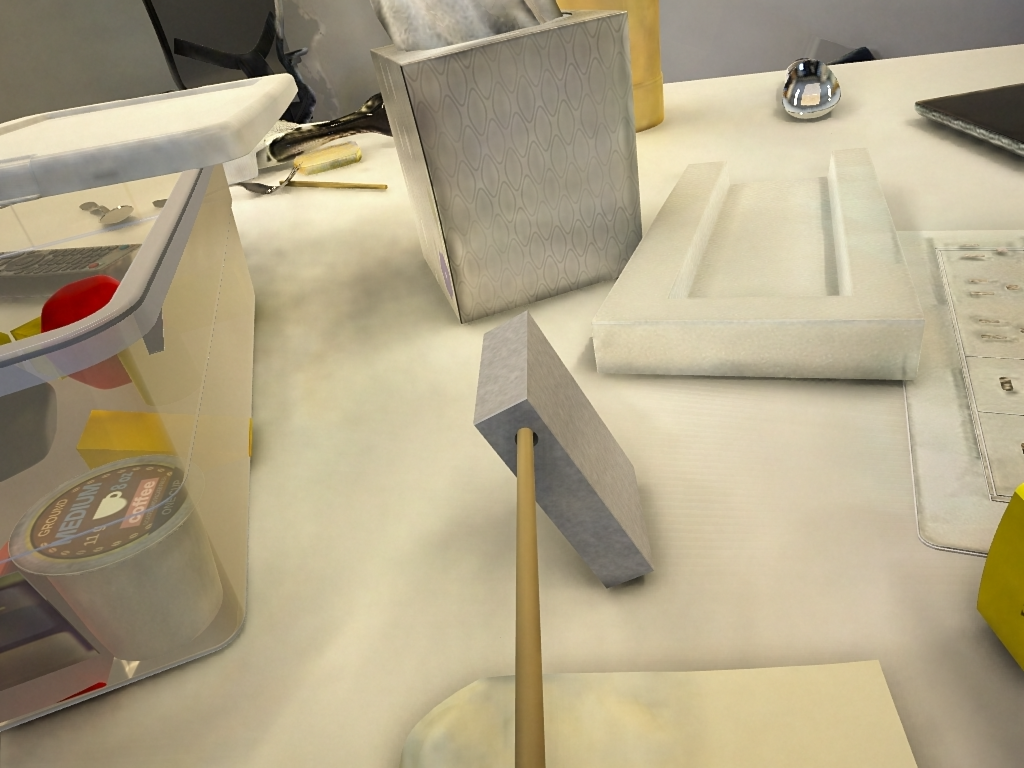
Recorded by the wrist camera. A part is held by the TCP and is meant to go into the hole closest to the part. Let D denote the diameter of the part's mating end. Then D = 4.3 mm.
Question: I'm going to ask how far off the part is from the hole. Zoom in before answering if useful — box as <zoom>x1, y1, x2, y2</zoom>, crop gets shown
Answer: <zoom>450, 370, 600, 520</zoom>
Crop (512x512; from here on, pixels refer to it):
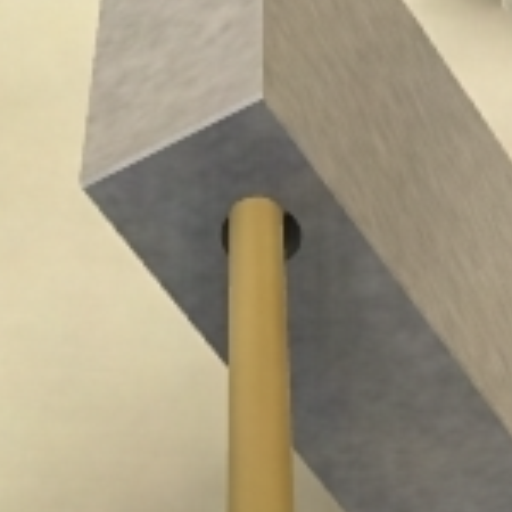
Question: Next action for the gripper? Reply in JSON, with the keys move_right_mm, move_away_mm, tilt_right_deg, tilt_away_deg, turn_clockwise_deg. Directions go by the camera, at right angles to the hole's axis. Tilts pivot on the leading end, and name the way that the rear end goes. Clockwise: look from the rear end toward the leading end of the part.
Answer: {"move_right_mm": 0.4, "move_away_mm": 4.4, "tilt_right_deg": -1, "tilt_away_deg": -10, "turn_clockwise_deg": 0}
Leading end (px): [256, 212]
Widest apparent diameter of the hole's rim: 81 px
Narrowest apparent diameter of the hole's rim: 64 px
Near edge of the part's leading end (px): [256, 194]
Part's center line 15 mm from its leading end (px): [258, 378]
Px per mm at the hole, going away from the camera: 10.7
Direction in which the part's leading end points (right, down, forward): [0.00, -0.68, 0.73]
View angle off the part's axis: 47°
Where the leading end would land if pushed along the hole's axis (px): [256, 187]
